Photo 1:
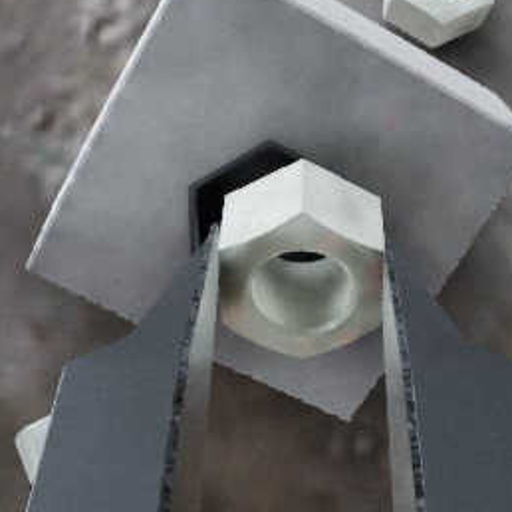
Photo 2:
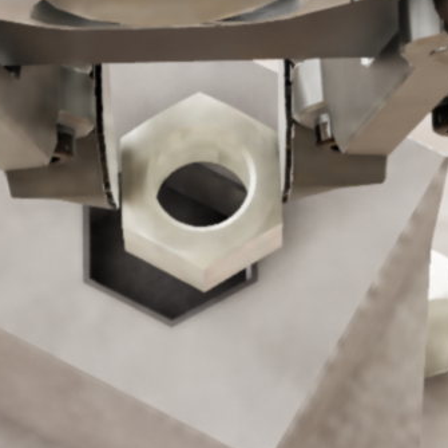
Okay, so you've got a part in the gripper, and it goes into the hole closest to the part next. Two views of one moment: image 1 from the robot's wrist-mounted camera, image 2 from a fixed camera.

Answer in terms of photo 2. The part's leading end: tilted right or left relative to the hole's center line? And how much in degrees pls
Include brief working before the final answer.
Leading end at x=202, y=207
10 mm back along its center line: x=201, y=186
If it were straight, that would be at x=206, y=170
The difference has a component of 3.3 px left
At about 8.09 px/mm, that's 3.3 / 8.09 = 0.4 mm
Its back end leans asin(0.4 / 10) = 2° that way, so its leading end points right
=> right, 2 deg

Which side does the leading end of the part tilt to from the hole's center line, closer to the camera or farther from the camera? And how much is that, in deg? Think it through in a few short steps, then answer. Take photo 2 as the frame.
If it were straight, the part would be seen about 27° from end-on
It's seen about 15° from end-on
Its back end leans 27 - 15 = 12° closer to the camera, so its leading end points farther from the camera
=> farther, 12 deg

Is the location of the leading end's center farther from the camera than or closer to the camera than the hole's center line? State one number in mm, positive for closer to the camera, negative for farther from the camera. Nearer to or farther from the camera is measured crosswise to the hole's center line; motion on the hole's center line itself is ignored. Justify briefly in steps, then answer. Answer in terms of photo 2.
Photo 2: leading end at x=202, y=207, hole at x=169, y=236
Photo 1: leading end at x=302, y=226, hole at x=270, y=228
Let g be the gap along the axis, d the offset away from photo 2's camera, and s the offset to the right in photo 2
s ≈ 3.8 mm
In photo 2 it looks 4.0 mm out along the axis: 0.45 g + 0.89 d - 0.01 s = 4.0
In photo 1 it looks 0.0 mm out along the axis: 0.39 g - 0.91 d + 0.16 s = 0.0
Solving: g = 4.1 mm, d = 2.4 mm
=> -2.4

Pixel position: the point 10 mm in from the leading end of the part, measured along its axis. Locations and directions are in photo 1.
x=301, y=273

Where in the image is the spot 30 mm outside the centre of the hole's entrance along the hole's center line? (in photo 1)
x=279, y=336

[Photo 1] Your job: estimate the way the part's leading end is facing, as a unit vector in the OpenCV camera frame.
[-0.03, -0.55, 0.83]

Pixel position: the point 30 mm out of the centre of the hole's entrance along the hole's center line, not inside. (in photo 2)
x=180, y=122

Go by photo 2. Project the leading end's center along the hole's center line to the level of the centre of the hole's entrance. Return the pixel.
x=201, y=222

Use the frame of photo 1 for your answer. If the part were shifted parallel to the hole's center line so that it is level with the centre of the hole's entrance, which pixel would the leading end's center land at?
x=300, y=214

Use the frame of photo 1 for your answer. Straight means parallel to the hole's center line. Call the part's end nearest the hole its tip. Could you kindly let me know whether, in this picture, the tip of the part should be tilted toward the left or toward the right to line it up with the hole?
The tip should be tilted toward the left.
